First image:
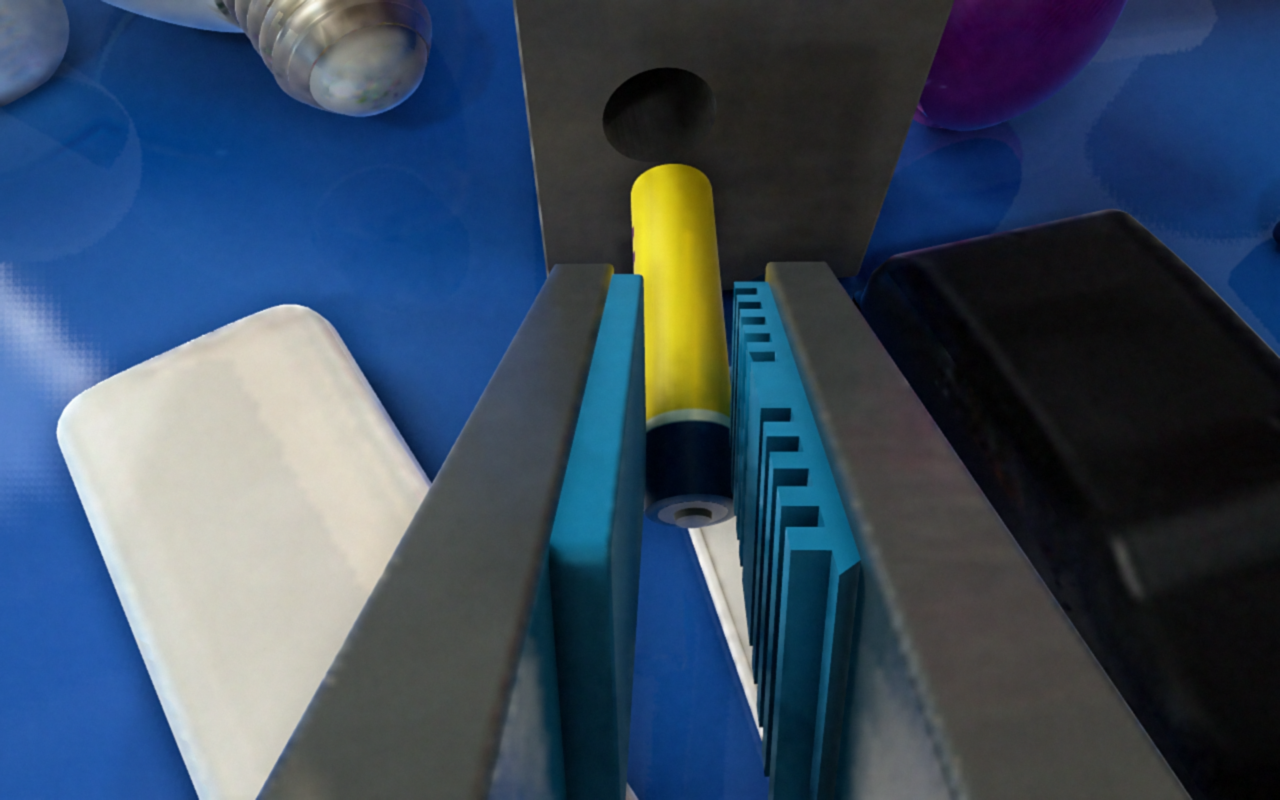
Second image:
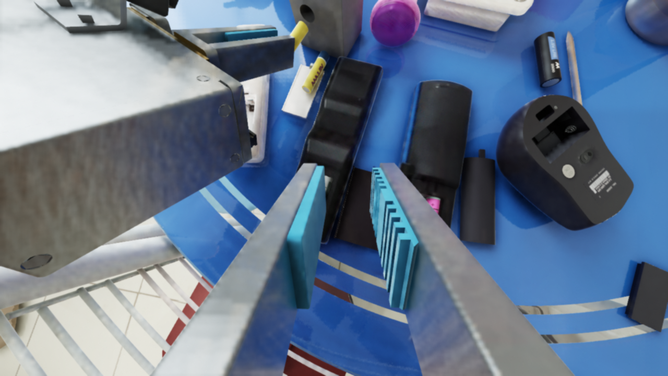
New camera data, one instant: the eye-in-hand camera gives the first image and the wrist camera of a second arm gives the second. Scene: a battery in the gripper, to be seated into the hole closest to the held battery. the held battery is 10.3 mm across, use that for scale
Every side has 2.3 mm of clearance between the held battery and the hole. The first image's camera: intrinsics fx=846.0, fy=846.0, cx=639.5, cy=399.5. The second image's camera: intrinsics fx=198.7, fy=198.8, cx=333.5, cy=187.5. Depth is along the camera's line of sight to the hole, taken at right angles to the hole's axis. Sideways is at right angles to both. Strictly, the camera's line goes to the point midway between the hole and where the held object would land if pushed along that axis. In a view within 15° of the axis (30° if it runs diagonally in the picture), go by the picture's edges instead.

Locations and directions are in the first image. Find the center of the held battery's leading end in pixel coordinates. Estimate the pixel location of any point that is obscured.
(671,190)
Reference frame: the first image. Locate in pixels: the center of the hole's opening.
(659,117)
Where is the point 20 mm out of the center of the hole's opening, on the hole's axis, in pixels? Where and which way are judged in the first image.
(686,231)
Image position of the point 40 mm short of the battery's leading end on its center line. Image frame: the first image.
(690,483)
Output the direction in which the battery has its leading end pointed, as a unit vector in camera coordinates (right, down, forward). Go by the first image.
[-0.03, -0.89, 0.46]
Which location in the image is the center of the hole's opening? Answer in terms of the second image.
(307,13)
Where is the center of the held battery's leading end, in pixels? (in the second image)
(303,26)
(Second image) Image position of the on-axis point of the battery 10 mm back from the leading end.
(297,35)
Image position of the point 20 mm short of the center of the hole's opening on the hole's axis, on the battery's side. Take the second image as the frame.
(296,31)
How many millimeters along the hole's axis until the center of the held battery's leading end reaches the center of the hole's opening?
8.9 mm
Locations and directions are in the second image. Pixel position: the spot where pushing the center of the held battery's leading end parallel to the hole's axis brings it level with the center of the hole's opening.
(308,18)
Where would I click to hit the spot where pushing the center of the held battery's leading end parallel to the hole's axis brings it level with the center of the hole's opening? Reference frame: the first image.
(660,142)
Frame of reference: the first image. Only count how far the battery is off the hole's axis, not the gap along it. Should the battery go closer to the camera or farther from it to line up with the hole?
Closer
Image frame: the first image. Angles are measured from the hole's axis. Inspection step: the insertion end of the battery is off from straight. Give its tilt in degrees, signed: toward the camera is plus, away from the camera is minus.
3.2°
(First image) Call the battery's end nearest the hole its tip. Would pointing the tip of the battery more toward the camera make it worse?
Yes
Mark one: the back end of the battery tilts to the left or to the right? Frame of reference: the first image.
left
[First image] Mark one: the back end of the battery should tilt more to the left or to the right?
right
